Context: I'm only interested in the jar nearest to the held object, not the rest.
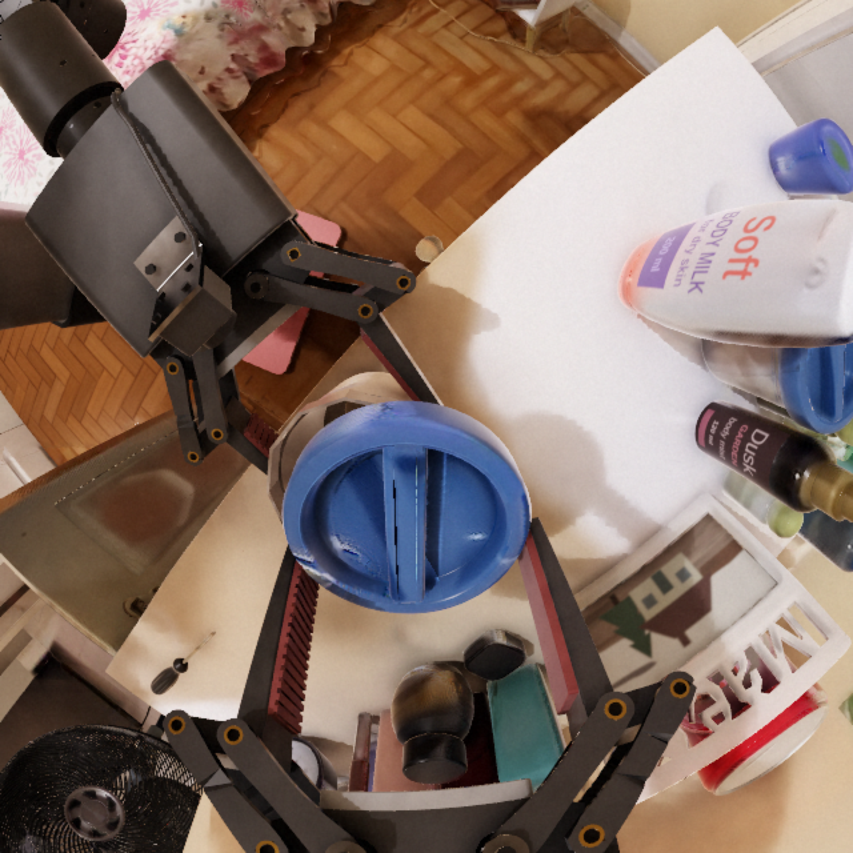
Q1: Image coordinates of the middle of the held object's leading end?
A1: [405, 506]
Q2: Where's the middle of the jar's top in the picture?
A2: [354, 489]
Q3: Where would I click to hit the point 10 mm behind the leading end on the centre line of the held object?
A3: [405, 523]
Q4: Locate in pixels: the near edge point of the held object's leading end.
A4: [431, 400]
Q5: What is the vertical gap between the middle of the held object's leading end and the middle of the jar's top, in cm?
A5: 1.58
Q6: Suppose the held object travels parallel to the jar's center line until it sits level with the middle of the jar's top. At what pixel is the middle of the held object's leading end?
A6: [406, 488]
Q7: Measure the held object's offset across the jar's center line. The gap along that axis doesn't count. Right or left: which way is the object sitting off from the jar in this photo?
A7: right
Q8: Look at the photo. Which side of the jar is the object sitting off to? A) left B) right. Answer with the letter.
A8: B
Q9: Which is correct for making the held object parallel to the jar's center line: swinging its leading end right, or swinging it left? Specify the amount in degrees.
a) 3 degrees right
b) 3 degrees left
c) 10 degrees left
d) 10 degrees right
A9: a
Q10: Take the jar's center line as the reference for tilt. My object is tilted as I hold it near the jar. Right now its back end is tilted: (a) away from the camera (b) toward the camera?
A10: a
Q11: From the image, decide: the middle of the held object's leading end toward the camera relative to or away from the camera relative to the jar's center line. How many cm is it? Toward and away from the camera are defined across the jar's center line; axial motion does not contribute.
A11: 0.51 cm toward
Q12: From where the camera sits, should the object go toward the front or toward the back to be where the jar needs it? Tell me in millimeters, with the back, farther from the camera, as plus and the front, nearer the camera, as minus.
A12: +5.1 mm
